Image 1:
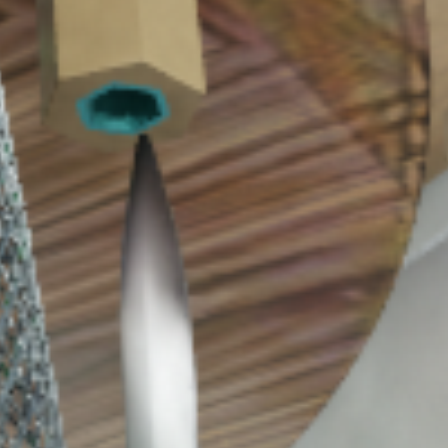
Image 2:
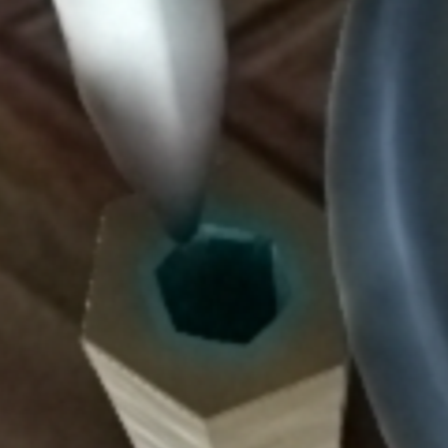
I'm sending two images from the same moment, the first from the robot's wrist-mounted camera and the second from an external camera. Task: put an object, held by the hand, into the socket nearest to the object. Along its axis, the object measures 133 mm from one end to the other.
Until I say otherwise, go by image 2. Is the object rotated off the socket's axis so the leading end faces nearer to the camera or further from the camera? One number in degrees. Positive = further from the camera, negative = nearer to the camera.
-5
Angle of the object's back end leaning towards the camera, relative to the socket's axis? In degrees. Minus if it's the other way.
-5
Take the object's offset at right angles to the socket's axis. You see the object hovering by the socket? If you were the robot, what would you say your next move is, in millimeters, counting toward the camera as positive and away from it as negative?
+3.1 mm
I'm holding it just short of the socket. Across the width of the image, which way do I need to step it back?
To the right.
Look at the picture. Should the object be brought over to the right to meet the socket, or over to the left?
right
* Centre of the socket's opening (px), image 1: [123, 109]
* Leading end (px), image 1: [143, 136]
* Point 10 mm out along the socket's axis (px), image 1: [128, 178]
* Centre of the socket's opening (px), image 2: [224, 284]
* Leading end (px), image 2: [182, 237]
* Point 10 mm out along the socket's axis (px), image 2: [215, 232]
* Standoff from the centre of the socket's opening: 2.2 mm
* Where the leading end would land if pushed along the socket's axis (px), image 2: [185, 249]
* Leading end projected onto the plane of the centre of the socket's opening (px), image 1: [142, 121]
